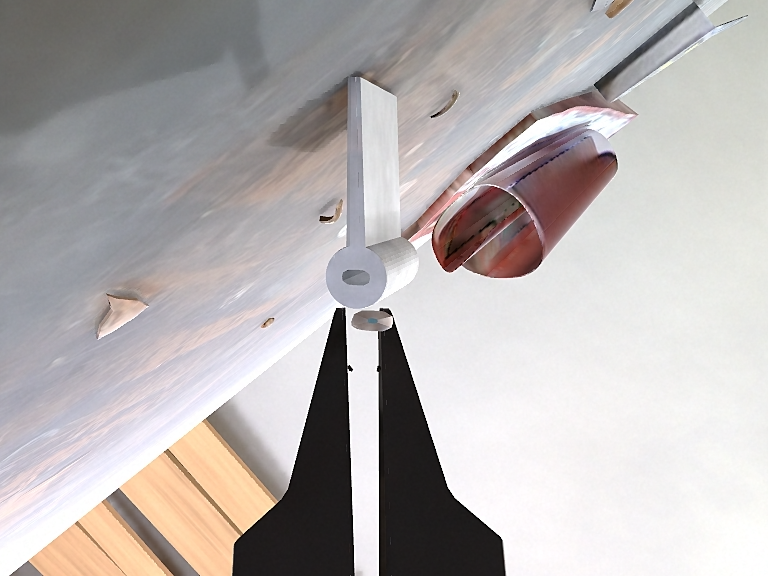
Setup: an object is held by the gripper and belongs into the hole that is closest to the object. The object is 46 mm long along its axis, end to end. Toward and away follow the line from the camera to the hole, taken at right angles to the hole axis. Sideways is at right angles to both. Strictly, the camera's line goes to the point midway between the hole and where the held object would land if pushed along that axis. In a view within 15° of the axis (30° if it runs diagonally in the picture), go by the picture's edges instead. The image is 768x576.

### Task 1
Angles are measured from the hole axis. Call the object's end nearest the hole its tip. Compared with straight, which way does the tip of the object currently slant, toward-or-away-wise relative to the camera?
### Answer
Away from the camera
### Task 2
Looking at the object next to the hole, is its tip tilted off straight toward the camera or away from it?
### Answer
Its tip is tilted off away from the camera.
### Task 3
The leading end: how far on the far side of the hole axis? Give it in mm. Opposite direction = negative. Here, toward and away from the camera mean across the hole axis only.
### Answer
-4.5
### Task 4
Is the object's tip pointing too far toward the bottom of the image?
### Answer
Yes
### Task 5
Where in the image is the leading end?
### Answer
[365, 323]
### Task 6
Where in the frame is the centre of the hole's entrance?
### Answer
[355, 277]
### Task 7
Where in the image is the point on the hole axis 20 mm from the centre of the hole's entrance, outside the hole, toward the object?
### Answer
[324, 290]
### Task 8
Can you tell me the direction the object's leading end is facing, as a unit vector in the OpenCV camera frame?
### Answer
[-0.04, 0.05, 1.00]
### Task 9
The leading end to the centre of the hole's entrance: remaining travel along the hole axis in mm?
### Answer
22.7 mm
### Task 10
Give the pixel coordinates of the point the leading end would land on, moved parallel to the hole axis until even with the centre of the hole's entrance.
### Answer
[394, 303]
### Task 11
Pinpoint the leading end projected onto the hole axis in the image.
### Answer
[319, 292]
